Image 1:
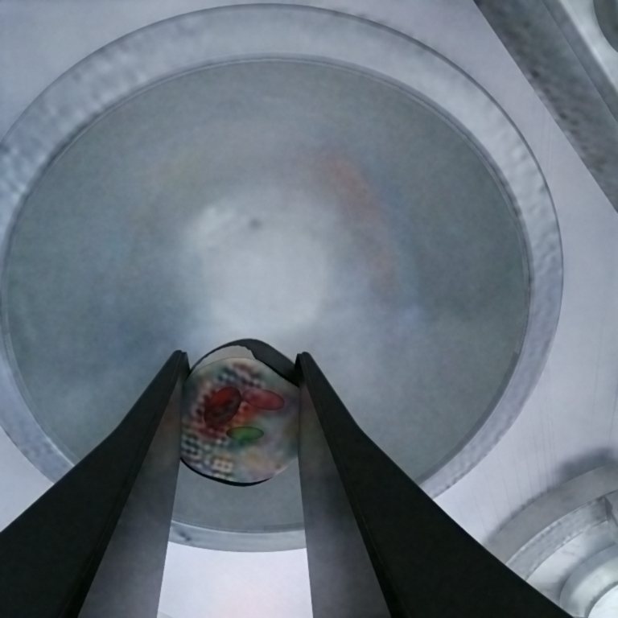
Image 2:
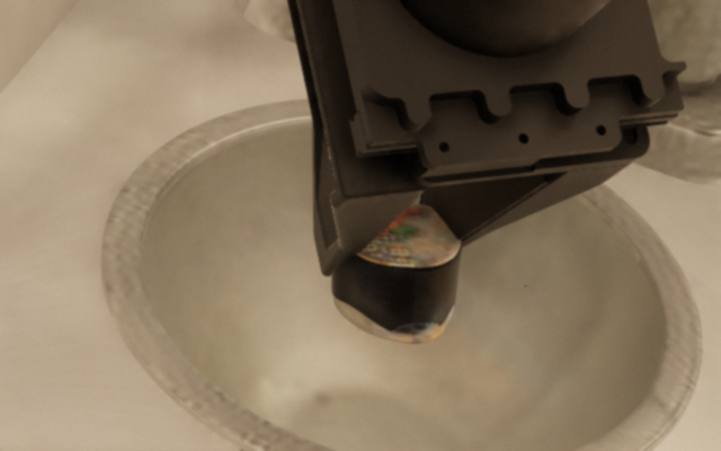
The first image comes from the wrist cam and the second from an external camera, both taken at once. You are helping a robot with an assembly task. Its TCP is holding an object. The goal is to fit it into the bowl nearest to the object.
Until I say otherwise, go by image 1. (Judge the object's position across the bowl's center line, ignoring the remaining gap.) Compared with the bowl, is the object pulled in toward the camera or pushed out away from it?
Pushed out
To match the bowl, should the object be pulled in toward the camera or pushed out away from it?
Pulled in
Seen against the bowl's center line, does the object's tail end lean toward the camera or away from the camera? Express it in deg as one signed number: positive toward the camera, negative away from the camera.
7
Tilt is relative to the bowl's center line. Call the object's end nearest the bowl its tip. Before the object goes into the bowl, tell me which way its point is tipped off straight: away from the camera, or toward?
Away
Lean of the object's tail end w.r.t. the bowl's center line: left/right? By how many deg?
Right, 1°
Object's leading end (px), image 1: (247, 391)
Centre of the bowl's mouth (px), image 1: (281, 347)
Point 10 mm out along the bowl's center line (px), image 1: (284, 366)
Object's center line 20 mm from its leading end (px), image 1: (247, 430)
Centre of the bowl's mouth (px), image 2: (406, 279)
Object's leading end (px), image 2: (395, 309)
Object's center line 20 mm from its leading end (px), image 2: (406, 245)
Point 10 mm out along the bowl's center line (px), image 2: (413, 250)
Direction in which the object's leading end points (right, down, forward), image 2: [-0.14, 0.84, 0.53]
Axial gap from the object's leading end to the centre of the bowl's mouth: 2.1 mm
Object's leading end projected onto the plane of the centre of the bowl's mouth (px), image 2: (394, 315)
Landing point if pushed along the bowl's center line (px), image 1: (247, 387)
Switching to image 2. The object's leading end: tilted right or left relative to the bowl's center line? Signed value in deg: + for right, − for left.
4
